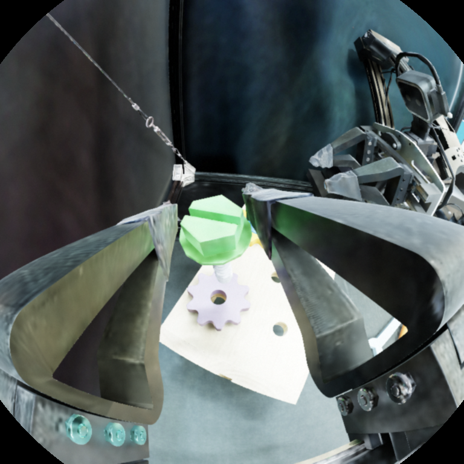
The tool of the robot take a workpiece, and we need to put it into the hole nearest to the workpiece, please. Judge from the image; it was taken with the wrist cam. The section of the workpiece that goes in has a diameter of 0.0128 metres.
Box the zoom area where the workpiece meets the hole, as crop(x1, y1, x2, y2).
crop(170, 230, 280, 340)
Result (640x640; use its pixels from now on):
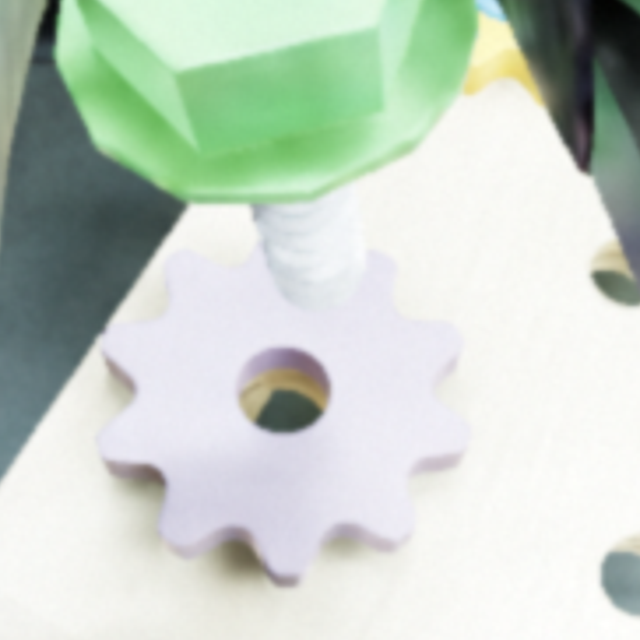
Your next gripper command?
Tilt the workpiece's rear end 7° to the right and 3° away from the viewer, pivoting on its leading end. Shift the workpiece 4 mm to the left and 1 mm toward the viewer. Then slide it straight in.
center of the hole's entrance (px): (283, 389)
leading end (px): (318, 268)
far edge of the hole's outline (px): (285, 346)
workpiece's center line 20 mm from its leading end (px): (300, 187)
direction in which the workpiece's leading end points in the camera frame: [0.06, 0.60, 0.80]
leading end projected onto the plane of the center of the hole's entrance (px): (310, 380)
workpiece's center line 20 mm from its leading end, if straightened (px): (325, 178)
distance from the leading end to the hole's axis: 4 mm
